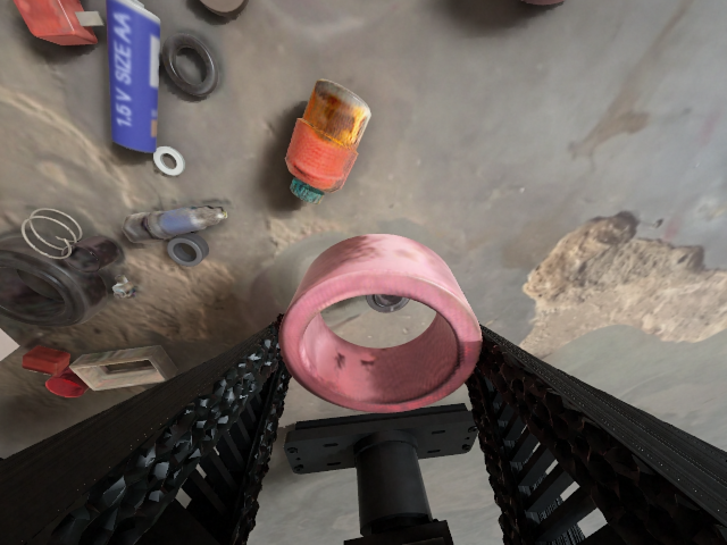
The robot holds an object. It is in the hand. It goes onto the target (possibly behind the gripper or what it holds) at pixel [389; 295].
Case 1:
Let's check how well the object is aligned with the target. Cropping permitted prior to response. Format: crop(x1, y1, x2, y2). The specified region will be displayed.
crop(240, 160, 490, 410)
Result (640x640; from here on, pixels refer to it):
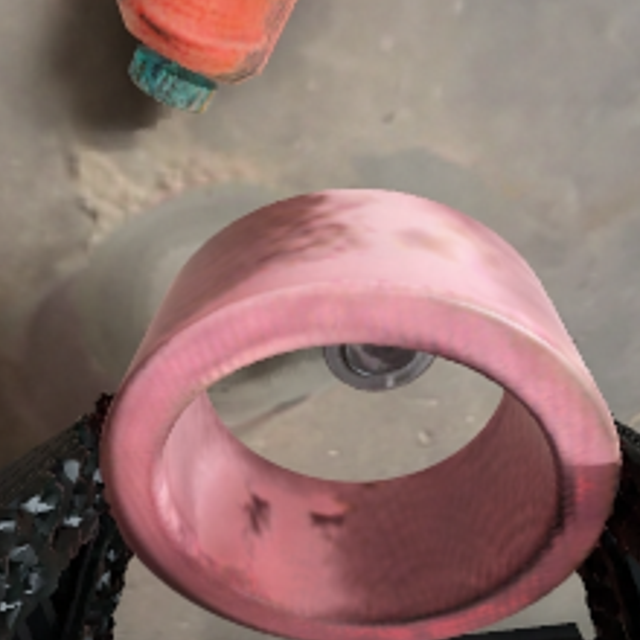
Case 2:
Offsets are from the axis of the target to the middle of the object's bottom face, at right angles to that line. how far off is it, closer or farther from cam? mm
closer, 16.7 mm
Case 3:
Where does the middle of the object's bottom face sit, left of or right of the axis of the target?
left
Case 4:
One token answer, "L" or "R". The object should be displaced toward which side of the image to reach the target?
R
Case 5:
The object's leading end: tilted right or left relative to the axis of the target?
right
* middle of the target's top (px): (382, 345)
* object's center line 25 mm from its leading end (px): (353, 484)
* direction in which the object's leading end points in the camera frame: [0.04, -0.51, 0.86]
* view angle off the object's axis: 38°
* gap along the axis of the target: 27.5 mm
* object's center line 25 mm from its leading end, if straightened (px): (378, 481)
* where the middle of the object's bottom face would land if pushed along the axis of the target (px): (334, 294)
